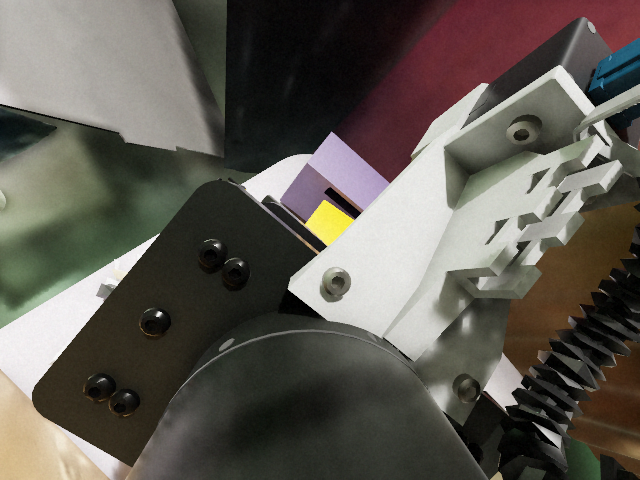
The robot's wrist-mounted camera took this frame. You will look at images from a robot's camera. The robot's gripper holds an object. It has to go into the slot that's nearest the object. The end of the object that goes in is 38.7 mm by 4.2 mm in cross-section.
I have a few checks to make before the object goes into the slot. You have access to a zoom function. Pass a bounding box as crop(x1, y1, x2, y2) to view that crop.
crop(290, 160, 390, 260)
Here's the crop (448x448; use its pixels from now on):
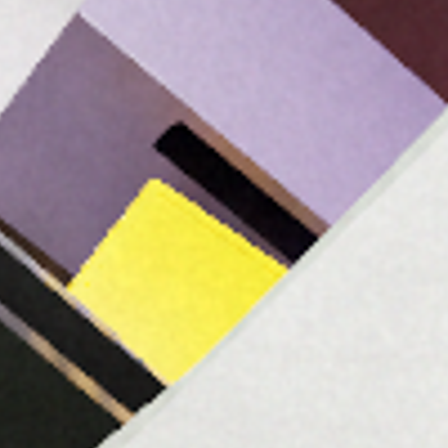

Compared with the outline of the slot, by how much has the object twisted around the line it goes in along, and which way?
Anticlockwise, 12.5°.

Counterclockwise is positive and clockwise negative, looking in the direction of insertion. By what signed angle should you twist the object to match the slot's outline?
-12.5°

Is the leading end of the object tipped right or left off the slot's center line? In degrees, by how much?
Right, 3.4 deg
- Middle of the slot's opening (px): (265, 217)
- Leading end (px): (247, 247)
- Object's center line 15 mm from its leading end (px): (204, 310)
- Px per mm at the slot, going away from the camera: 3.9
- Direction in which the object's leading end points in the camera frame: [0.50, -0.71, 0.50]
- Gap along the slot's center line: 7.2 mm
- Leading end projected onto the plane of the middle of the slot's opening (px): (264, 217)
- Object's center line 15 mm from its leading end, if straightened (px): (209, 313)
